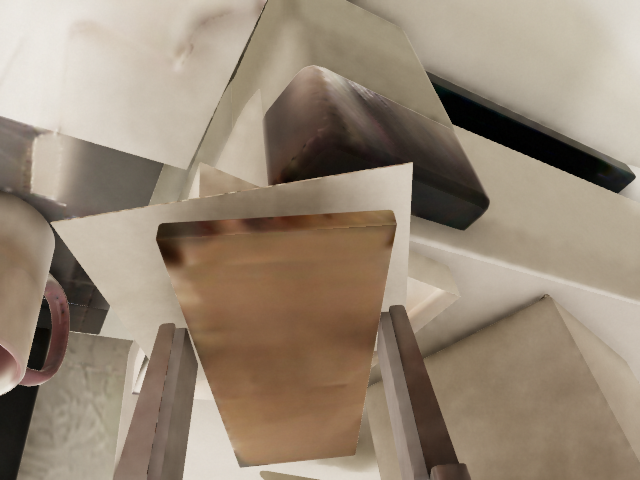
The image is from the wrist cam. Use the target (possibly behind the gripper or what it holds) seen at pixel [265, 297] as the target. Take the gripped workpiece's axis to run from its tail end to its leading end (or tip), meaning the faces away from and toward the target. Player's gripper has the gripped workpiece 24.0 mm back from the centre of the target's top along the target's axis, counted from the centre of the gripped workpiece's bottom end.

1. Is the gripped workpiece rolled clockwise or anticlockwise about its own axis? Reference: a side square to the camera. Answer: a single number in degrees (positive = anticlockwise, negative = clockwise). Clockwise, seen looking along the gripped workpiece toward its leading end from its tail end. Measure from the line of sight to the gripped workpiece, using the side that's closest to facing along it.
+2

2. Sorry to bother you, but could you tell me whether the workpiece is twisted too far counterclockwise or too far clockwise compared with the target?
Clockwise

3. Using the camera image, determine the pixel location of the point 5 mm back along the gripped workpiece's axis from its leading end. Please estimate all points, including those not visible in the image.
(292, 382)

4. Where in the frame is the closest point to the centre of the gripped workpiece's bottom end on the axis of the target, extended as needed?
(270, 359)

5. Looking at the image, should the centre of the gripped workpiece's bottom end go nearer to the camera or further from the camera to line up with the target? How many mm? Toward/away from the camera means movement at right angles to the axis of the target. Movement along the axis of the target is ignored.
7.3 mm nearer

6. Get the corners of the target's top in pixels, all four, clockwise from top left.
(48, 222), (413, 162), (404, 345), (167, 386)

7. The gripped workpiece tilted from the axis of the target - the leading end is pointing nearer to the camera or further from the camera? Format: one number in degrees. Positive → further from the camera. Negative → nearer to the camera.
+1

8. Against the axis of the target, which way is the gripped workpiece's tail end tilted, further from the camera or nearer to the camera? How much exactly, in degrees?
1 degree nearer

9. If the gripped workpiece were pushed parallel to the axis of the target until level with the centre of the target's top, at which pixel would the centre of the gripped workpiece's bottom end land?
(285, 307)

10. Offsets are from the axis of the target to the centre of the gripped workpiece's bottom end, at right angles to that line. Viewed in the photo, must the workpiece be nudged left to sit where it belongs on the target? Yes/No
Yes

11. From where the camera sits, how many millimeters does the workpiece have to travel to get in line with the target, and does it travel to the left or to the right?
6.8 mm, to the left

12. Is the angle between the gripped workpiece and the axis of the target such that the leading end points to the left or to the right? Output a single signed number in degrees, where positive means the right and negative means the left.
+3

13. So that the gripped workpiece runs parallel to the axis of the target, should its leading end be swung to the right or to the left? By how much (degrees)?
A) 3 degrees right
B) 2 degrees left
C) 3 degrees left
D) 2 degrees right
C

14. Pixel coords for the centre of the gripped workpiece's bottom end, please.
(292, 368)
